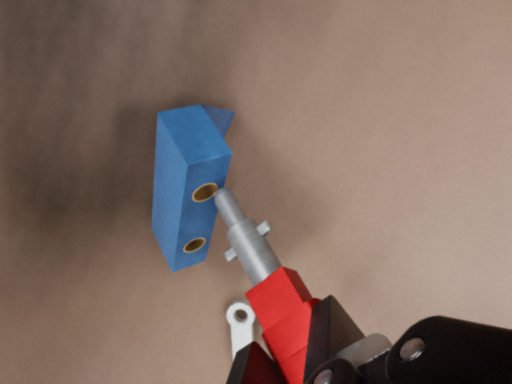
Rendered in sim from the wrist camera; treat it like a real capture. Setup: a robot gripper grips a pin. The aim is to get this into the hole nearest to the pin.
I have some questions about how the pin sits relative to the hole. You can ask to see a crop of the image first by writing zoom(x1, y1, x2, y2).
zoom(170, 140, 280, 250)
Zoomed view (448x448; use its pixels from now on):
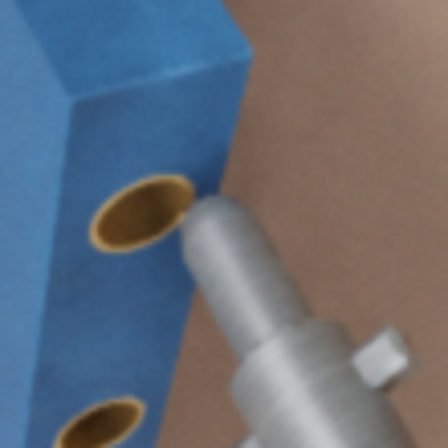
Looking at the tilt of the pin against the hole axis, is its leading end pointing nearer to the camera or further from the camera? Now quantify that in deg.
further, 2°
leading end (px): [206, 212]
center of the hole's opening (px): [142, 214]
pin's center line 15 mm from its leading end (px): [275, 334]
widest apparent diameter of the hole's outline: 100 px
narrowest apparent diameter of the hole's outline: 52 px
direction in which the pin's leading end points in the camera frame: [-0.45, -0.73, 0.51]
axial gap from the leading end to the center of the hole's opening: 3.1 mm
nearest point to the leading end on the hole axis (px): [156, 238]
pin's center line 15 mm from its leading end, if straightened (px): [280, 335]
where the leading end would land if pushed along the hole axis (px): [192, 188]
